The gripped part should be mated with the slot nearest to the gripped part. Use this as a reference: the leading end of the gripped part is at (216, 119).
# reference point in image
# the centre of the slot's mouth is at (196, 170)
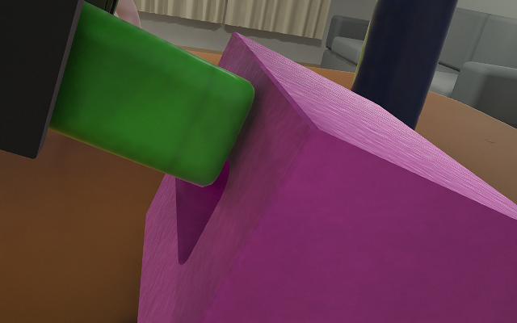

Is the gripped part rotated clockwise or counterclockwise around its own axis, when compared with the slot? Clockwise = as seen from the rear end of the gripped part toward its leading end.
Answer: Counterclockwise

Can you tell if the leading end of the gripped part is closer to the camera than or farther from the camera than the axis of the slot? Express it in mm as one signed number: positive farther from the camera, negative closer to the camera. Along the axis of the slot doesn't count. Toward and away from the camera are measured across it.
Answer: -2.1

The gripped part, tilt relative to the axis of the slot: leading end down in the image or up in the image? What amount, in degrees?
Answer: Down, 0.7°

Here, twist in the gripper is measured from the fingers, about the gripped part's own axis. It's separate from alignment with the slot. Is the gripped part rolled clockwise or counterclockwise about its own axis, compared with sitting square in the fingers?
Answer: Counterclockwise

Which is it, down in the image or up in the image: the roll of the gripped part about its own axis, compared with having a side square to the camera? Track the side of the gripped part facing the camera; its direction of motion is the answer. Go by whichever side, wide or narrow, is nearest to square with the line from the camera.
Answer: Down

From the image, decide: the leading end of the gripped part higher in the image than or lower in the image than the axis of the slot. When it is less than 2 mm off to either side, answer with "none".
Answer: Higher

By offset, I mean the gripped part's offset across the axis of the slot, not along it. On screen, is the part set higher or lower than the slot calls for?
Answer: higher
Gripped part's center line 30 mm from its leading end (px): (87, 63)
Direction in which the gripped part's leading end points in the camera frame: [0.87, 0.36, 0.34]
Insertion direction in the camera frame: [0.87, 0.35, 0.35]
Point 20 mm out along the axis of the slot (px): (114, 139)

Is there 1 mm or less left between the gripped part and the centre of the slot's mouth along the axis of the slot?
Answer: Yes
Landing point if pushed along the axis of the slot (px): (218, 120)
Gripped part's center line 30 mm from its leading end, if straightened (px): (86, 64)
